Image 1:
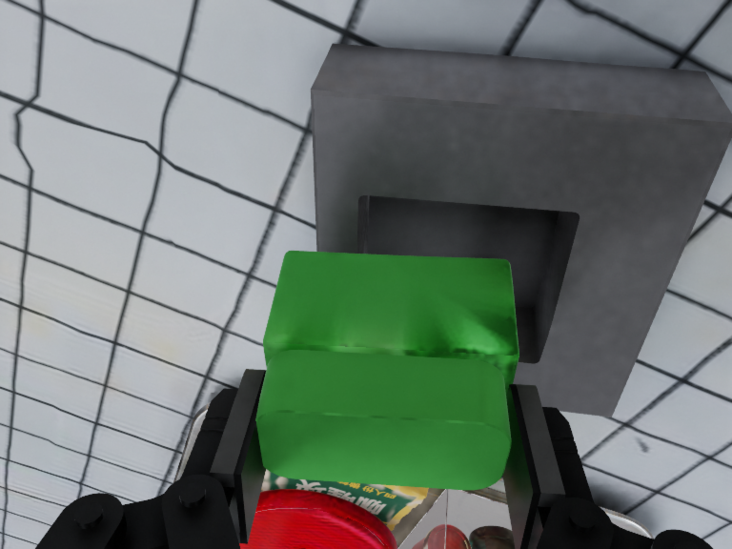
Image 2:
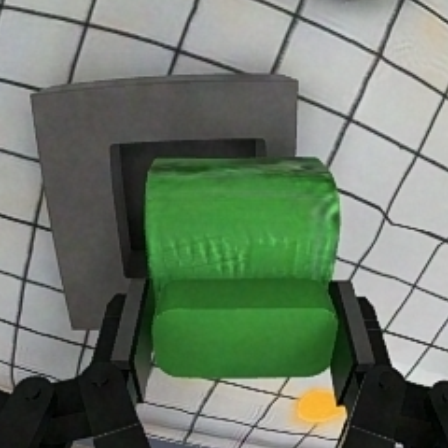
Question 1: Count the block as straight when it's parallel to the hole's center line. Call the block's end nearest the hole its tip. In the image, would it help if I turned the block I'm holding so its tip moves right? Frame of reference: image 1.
Yes

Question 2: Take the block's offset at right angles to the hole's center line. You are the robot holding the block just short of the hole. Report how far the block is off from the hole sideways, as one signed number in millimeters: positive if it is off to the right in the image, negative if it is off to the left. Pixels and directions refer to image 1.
-19 mm

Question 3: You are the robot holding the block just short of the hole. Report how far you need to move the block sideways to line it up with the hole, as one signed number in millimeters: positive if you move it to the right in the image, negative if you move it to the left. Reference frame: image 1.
+19 mm
